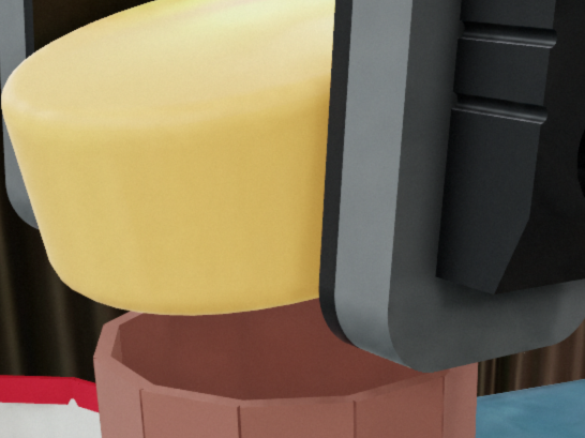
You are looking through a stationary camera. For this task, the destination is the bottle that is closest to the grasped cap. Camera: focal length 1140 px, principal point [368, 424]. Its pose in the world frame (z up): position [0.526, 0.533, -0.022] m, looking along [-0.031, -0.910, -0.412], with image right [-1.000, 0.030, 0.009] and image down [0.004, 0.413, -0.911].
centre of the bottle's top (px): [288, 330]
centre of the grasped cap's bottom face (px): [278, 221]
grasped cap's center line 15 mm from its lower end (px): [239, 40]
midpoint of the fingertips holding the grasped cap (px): [272, 205]
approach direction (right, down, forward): [-0.01, 0.91, 0.41]
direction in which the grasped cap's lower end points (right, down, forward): [0.16, 0.83, 0.53]
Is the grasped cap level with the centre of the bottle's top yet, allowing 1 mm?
no
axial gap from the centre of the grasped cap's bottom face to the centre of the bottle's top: 10 mm
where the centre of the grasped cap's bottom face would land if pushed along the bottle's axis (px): [281, 330]
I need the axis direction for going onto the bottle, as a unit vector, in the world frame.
[0.00, 0.00, -1.00]
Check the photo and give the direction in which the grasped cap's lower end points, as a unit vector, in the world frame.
[-0.17, -0.13, -0.98]
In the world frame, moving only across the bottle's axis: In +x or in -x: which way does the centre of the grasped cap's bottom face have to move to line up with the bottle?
-x
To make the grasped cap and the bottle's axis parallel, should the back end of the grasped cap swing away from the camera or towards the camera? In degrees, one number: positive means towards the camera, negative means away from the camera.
-7.3
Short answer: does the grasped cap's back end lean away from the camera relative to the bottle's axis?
no
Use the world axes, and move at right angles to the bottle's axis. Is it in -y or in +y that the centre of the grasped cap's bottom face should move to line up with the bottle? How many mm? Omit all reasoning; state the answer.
0 mm
